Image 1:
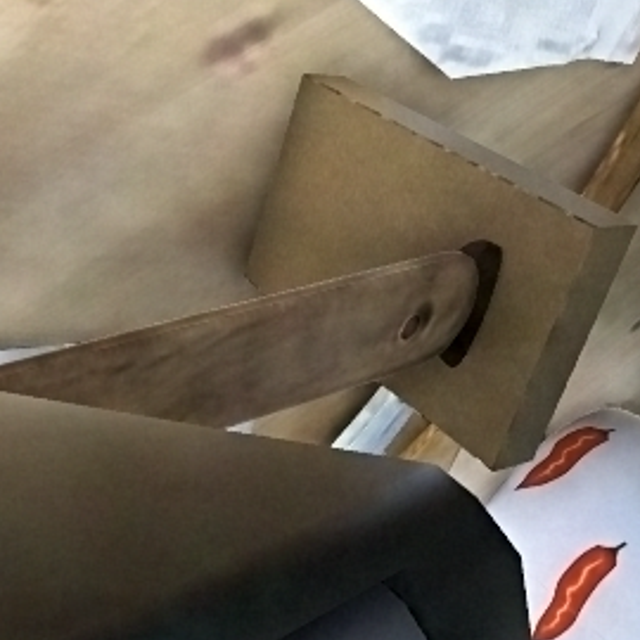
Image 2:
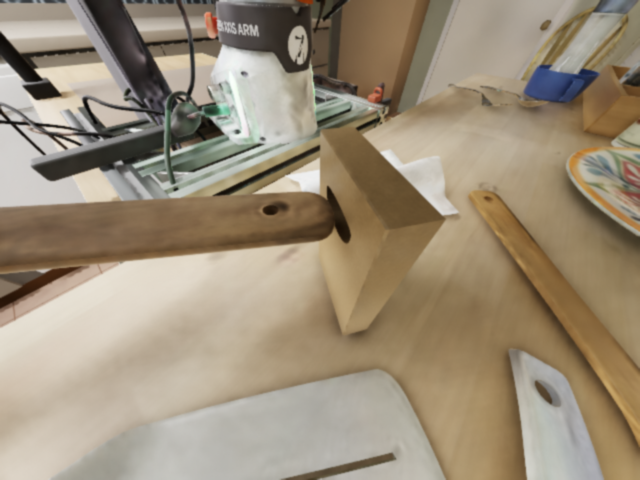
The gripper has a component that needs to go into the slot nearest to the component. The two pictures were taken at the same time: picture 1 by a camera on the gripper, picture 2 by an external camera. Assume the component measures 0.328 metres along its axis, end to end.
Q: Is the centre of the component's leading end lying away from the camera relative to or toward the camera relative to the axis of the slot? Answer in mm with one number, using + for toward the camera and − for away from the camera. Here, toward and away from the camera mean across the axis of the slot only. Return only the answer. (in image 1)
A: 0
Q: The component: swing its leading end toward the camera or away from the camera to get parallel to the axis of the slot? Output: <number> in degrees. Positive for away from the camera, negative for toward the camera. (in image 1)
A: -5
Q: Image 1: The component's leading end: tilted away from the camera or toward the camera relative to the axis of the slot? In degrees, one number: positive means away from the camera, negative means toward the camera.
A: 5
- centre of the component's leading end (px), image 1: [454, 298]
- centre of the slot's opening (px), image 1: [461, 299]
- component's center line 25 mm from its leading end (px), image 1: [389, 316]
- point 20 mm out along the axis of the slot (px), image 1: [403, 307]
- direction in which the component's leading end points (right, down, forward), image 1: [0.72, -0.13, 0.68]
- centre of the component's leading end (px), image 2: [329, 215]
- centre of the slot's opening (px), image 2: [336, 215]
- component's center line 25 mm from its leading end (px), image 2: [269, 220]
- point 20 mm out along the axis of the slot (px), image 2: [290, 223]
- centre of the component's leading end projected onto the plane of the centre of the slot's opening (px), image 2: [336, 214]
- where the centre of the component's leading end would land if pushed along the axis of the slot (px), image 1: [462, 297]
